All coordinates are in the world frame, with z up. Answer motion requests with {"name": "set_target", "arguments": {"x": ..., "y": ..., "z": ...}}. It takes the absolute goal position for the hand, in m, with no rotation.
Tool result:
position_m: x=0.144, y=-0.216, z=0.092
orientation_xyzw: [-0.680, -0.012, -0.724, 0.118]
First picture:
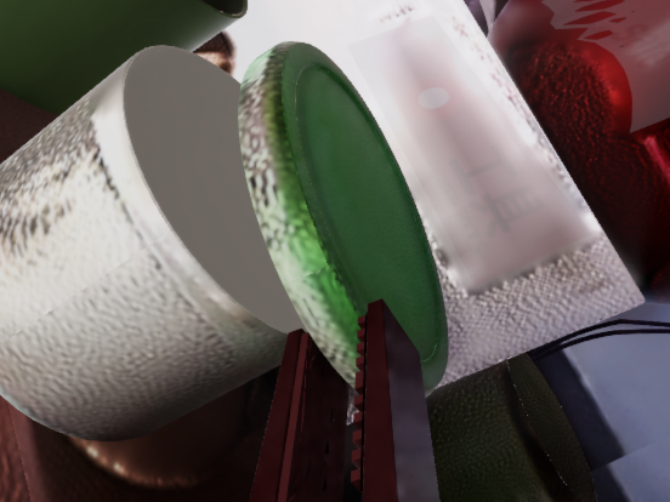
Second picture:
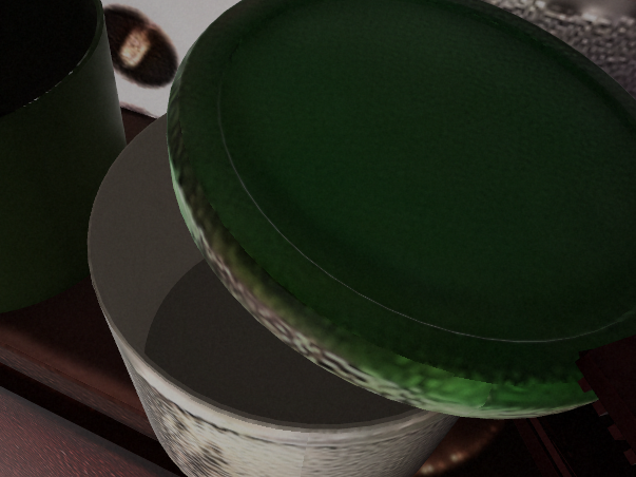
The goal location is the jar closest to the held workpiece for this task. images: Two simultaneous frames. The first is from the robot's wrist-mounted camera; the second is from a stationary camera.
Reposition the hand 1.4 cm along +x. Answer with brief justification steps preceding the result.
Now at x=0.144, y=-0.216, z=0.092
Move by x=0.014, y=0.000, z=0.000
x: 0.144 + 0.014 = 0.158
y: -0.216 + 0.000 = -0.216
z: 0.092 + 0.000 = 0.092
Answer: {"name": "set_target", "arguments": {"x": 0.158, "y": -0.216, "z": 0.092}}
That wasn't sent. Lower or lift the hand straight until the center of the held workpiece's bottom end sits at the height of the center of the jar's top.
{"name": "set_target", "arguments": {"x": 0.144, "y": -0.216, "z": 0.074}}
